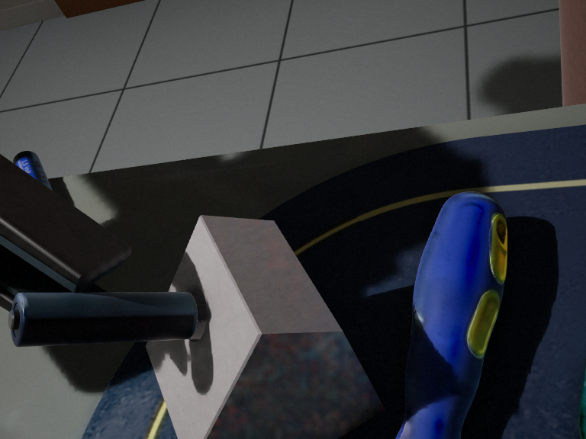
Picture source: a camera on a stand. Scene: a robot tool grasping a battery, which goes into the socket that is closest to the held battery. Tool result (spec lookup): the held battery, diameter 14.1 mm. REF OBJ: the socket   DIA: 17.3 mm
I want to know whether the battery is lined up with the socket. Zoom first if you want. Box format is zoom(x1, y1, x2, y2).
zoom(0, 140, 290, 430)
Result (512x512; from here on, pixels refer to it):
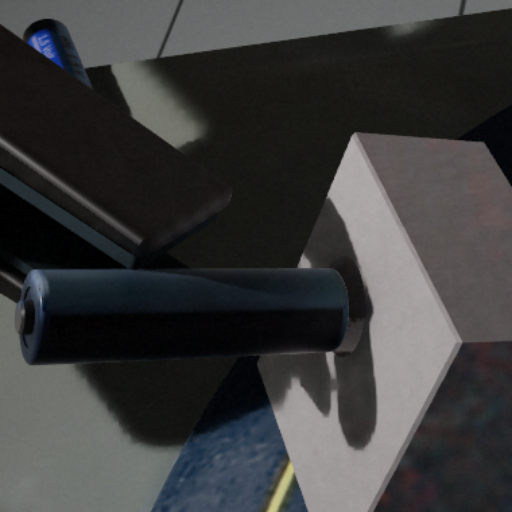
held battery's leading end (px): x=332, y=309
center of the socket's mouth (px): x=342, y=306
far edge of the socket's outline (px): x=320, y=306
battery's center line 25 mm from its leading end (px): x=188, y=313
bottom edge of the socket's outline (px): x=341, y=357
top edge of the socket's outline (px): x=342, y=255
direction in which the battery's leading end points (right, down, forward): [0.82, 0.06, 0.56]
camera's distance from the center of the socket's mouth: 21.2 cm
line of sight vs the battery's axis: 64.2°
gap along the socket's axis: 2.8 mm
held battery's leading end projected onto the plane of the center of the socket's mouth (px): x=347, y=309
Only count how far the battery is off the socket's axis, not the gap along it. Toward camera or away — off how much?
2.1 mm toward the camera.
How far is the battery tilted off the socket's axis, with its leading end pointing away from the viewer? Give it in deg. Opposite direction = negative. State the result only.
0.1
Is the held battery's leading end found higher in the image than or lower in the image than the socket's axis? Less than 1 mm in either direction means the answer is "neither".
neither
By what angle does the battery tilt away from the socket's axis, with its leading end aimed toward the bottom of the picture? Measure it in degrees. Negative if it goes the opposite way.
-0.5
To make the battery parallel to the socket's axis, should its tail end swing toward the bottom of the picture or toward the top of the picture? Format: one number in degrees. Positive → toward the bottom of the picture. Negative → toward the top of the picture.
-0.5
